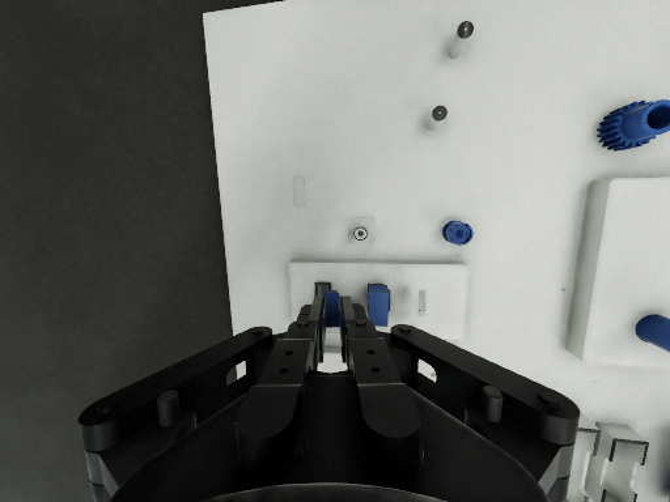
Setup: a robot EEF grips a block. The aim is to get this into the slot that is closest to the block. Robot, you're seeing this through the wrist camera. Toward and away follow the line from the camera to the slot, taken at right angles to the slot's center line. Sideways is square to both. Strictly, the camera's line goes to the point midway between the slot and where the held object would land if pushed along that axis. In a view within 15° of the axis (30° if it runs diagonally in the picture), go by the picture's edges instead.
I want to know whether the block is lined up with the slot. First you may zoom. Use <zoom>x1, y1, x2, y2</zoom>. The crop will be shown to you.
<zoom>260, 250, 400, 390</zoom>
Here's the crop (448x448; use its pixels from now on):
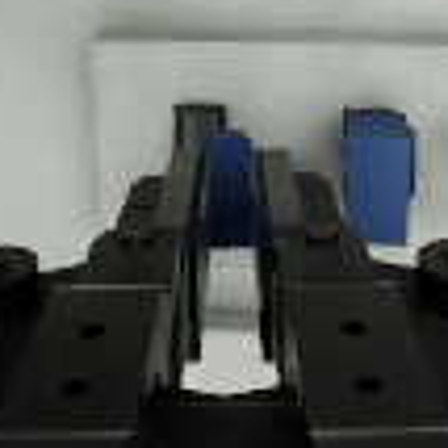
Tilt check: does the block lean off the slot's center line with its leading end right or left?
Left
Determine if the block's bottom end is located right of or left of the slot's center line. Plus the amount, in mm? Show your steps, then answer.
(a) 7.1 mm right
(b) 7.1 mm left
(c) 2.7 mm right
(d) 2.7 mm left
Leading end at [231, 172], slot at [201, 156]
Gap along the axis ≈ 1.3 mm
Pushed straight in, it lands at [232, 169]
Its miss has a component of 33.4 px right
Scale that way ≈ 4.69 px/mm
Offset = 33.4 / 4.69 = 7.1 mm
=> a
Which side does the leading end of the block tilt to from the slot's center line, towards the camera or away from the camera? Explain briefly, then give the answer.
Leading end at [231, 172]
20 mm back along its center line: [228, 209]
If it were straight, that would be at [213, 211]
The difference has a component of 8.3 px towards the camera
At about 4.93 px/mm, that's 8.3 / 4.93 = 1.7 mm
Its back end leans asin(1.7 / 20) = 5° that way, so its leading end points away from the camera
=> Away
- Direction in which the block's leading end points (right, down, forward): [0.01, -0.15, 0.99]
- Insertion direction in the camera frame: [0.15, -0.17, 0.97]
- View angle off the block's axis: 20°
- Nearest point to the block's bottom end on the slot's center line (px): [200, 158]
